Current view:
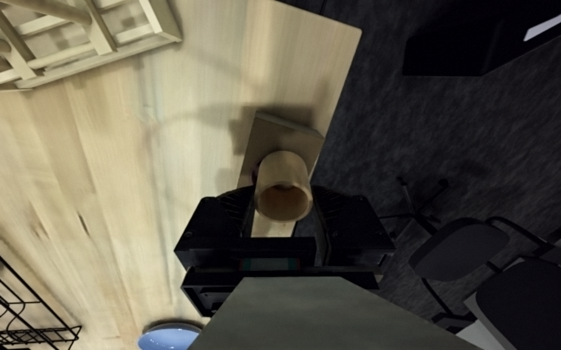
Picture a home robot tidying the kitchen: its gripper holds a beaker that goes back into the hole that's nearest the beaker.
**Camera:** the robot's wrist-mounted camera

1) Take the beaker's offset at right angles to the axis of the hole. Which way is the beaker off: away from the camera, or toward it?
toward
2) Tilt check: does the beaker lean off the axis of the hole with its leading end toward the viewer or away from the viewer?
Toward
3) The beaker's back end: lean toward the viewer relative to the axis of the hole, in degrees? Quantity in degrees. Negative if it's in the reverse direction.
-6
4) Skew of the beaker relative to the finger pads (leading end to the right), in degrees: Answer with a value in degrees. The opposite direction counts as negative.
0
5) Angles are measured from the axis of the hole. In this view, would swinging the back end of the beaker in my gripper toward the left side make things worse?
Yes
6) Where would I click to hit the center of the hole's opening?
[274, 177]
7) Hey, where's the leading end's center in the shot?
[282, 171]
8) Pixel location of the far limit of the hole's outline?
[277, 196]
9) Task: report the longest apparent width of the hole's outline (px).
46
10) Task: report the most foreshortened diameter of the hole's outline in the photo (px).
40
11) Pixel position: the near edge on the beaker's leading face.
[279, 150]
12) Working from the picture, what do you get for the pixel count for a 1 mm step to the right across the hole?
0.8
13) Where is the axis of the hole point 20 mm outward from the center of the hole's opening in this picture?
[275, 186]
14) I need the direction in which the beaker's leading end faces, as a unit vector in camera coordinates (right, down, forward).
[0.00, -0.59, 0.81]
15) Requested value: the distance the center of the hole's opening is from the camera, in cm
23.1 cm
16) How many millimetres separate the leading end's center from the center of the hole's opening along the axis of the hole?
Unclear from this far: probably 0 to 10 mm. A closer look would help.
